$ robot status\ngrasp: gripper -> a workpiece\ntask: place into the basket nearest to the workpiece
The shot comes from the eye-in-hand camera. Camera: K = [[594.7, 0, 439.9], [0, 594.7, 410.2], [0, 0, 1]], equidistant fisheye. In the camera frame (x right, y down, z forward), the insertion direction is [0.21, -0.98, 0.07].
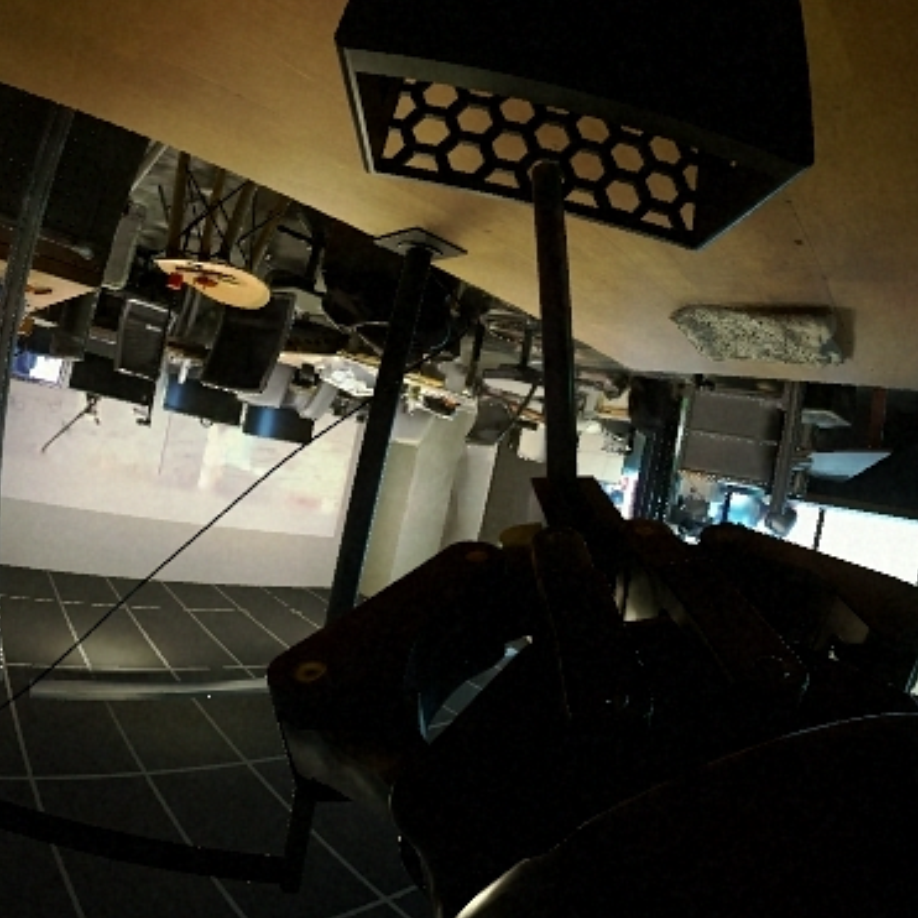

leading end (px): [545, 166]
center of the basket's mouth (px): [556, 165]
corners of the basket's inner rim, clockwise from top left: [353, 70], [781, 179], [695, 247], [374, 171]
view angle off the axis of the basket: 60.7 degrees
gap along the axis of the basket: 2.4 mm
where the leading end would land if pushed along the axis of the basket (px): [546, 159]
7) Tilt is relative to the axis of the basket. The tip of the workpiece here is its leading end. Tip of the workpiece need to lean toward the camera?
No
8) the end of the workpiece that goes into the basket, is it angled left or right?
left
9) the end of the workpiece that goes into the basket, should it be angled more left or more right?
right
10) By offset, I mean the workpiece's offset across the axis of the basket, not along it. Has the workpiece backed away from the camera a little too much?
No
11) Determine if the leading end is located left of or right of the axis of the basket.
left
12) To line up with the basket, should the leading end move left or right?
right
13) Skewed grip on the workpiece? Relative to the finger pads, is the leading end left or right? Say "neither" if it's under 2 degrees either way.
neither
